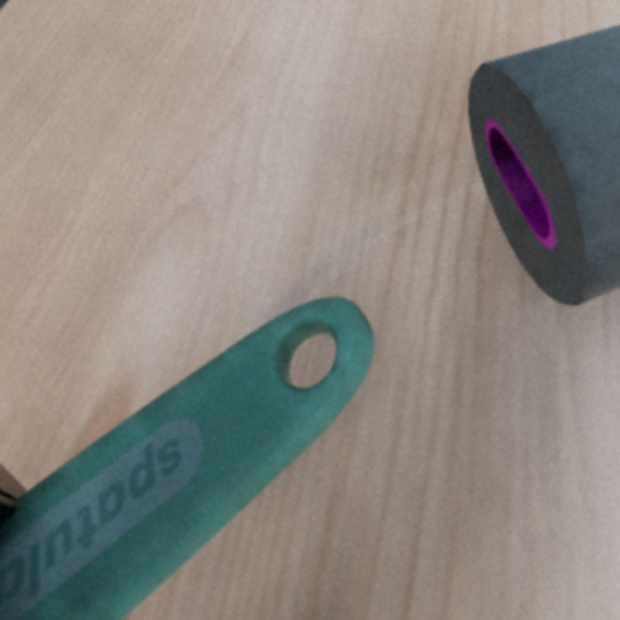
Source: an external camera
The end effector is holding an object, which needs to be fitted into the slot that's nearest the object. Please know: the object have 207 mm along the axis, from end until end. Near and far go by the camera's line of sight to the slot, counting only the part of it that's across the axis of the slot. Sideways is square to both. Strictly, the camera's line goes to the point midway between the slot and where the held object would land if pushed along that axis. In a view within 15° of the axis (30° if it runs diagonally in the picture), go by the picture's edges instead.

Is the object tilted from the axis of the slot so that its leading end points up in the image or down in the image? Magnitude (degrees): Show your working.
Leading end at (365, 316)
30 mm back along its center line: (149, 491)
If it were straight, that would be at (128, 407)
The difference has a component of 88.4 px down in the image
At about 9.83 px/mm, that's 88.4 / 9.83 = 9.0 mm
Its rear end leans asin(9.0 / 30) = 17° that way, so its leading end points up in the image
Final answer: 17 degrees up
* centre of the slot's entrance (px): (516, 179)
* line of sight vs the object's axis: 89 degrees
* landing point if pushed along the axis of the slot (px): (535, 252)
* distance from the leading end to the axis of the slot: 10.8 mm
